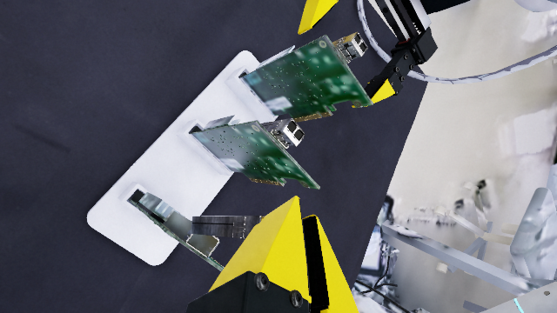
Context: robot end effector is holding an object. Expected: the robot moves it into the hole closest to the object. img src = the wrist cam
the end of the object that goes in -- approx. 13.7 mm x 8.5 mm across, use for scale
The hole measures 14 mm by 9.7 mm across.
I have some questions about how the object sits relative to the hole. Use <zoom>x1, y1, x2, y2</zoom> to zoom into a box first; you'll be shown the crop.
<zoom>160, 180, 260, 280</zoom>
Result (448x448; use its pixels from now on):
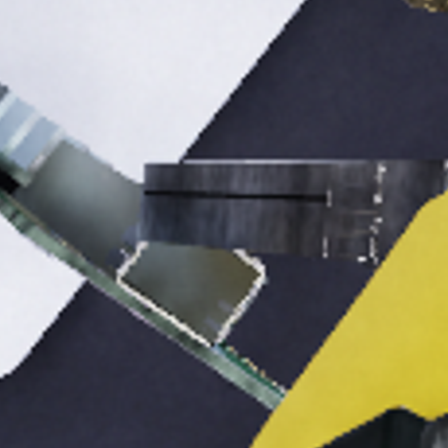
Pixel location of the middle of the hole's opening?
(193, 276)
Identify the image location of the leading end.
(193, 204)
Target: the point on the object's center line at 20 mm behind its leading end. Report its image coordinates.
(282, 208)
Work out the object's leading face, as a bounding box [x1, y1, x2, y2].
[131, 161, 251, 245]
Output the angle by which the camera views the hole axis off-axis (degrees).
24.7
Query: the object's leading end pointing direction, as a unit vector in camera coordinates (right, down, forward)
[-0.64, 0.15, 0.75]
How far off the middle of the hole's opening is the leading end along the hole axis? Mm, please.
1 mm
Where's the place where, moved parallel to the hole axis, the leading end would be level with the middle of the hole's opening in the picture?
(189, 202)
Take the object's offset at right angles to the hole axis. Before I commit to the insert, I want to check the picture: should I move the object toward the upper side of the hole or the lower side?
Move it toward the lower side in the picture.
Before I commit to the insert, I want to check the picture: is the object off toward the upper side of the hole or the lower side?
It's off toward the upper side in the picture.
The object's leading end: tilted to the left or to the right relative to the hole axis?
Left
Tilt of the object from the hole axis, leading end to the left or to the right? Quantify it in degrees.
6.8° left
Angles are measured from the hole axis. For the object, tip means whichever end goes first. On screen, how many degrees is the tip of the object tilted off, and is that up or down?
8.9°, down
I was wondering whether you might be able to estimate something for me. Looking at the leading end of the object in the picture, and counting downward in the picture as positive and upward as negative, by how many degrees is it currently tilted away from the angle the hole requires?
+8.9°
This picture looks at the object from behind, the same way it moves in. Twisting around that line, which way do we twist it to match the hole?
Clockwise.
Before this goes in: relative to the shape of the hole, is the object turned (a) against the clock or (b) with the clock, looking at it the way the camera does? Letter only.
a
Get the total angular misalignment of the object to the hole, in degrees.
11.2
